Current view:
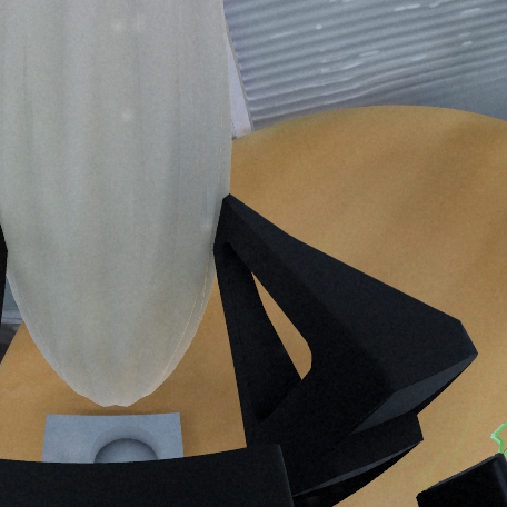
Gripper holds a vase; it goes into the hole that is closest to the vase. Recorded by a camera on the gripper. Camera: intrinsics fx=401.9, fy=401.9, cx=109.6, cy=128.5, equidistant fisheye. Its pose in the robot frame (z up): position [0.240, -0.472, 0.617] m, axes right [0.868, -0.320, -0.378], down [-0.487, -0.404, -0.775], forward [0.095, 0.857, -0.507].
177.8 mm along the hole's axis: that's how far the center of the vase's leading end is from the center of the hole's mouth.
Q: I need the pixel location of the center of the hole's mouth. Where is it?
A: (125, 455)
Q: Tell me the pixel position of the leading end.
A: (115, 368)
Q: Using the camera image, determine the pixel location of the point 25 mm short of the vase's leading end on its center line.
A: (114, 352)
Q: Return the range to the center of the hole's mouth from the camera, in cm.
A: 40.9 cm
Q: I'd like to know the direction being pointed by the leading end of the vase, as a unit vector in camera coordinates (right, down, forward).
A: [0.02, 0.81, 0.58]
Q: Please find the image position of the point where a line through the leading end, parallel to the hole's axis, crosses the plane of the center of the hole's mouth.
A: (121, 455)
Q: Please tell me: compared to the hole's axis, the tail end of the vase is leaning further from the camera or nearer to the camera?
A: Nearer
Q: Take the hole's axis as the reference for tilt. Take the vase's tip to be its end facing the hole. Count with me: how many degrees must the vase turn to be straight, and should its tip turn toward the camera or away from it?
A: 10 degrees, toward the camera.
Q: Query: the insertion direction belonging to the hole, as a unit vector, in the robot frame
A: [-0.36, 0.00, -0.93]
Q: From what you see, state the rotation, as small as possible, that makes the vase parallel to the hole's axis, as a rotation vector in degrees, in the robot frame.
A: [-9, 2, 3]
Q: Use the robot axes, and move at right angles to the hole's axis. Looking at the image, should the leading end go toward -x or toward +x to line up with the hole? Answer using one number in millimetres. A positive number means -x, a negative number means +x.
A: -4.0
